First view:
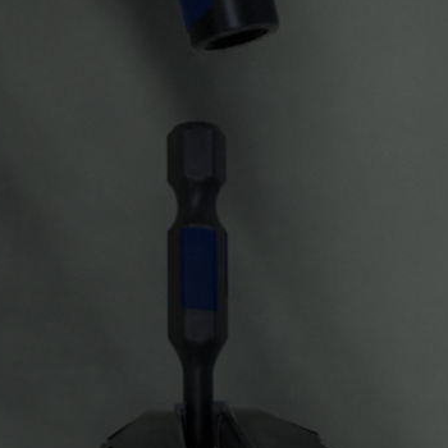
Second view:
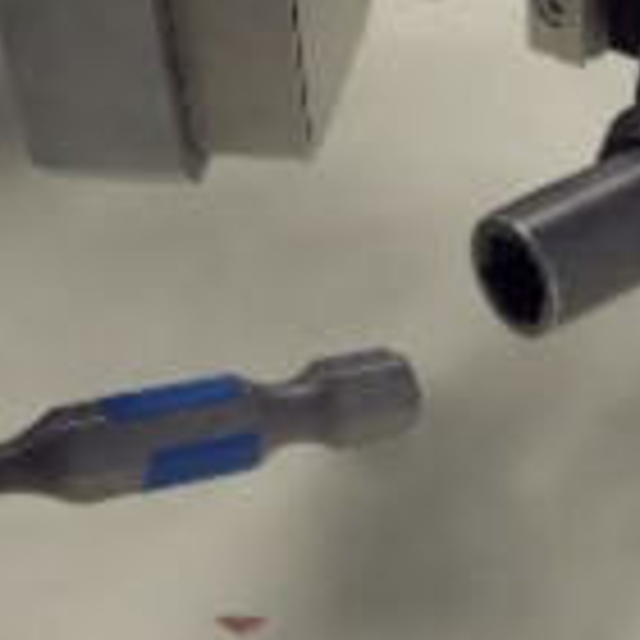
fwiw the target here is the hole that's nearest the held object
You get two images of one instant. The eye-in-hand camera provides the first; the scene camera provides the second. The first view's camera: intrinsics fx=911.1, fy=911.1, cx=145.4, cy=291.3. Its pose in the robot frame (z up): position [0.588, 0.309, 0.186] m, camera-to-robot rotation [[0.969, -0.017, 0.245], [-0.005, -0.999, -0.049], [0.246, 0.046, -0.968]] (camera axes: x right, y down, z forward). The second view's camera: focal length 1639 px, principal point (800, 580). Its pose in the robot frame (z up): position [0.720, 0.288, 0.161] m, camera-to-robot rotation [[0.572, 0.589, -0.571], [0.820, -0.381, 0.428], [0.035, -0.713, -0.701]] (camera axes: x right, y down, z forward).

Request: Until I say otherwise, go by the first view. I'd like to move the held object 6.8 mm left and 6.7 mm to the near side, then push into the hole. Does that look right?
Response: No. That move goes the wrong way. Tilt the held object's rear end 13° right and 12° to the far side, pivoting on its leading end. Shift the held object 6.8 mm right and 6.7 mm to the near side. Then slide it straight in.
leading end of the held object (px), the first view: (196, 127)
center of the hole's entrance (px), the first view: (235, 39)
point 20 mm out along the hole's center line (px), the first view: (277, 213)
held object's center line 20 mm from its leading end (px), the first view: (197, 292)
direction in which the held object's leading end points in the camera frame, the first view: [0.00, -0.99, 0.11]
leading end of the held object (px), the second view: (409, 389)
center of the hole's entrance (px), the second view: (512, 279)
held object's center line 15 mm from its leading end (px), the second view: (215, 427)
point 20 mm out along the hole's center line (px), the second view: (290, 386)
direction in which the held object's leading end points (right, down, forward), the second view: [0.83, -0.25, 0.50]
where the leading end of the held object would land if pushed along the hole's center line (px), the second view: (484, 350)
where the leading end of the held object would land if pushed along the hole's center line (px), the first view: (181, 65)
